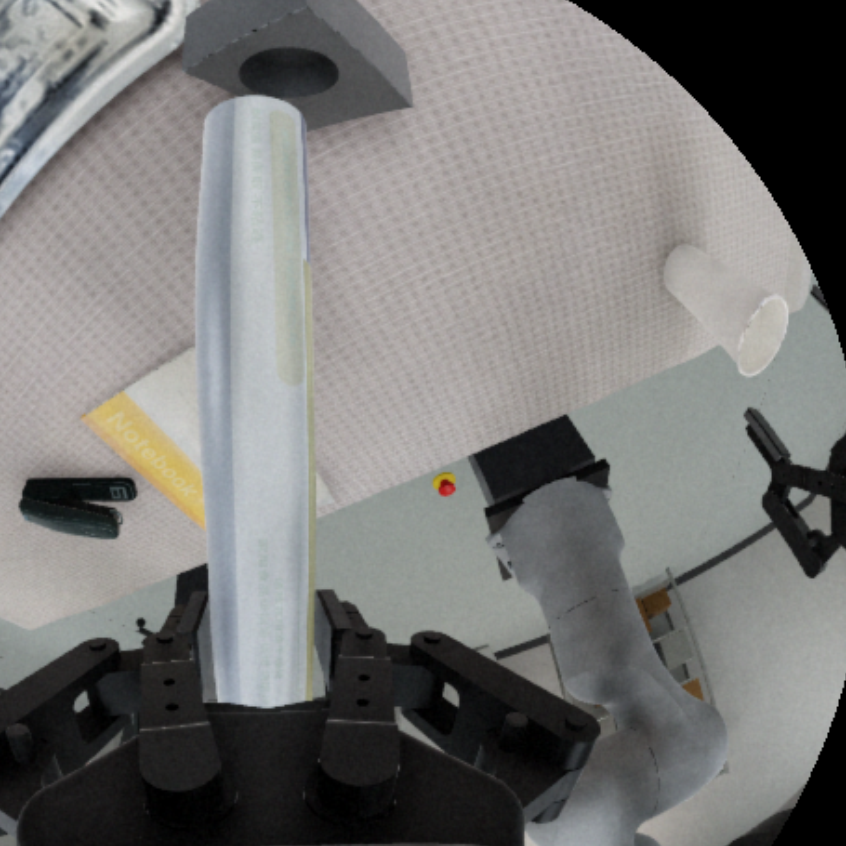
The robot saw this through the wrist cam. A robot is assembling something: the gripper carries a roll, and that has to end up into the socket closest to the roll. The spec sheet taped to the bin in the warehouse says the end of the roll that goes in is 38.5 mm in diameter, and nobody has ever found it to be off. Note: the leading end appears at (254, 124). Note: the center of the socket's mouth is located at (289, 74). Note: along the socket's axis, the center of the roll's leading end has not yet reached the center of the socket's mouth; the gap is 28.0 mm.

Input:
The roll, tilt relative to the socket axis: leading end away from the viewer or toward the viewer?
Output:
away
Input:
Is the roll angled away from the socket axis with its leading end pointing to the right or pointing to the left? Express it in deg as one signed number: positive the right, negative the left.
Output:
-0.6
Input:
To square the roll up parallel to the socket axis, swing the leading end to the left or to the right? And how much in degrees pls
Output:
0.6 degrees right
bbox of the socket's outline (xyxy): [238, 47, 339, 97]
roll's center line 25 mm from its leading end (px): (255, 169)
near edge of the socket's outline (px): (290, 46)
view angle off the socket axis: 52.0 degrees
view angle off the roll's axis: 46.5 degrees
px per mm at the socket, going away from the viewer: 1.3
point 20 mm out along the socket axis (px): (290, 109)
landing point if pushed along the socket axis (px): (253, 74)
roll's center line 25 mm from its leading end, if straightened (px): (255, 175)
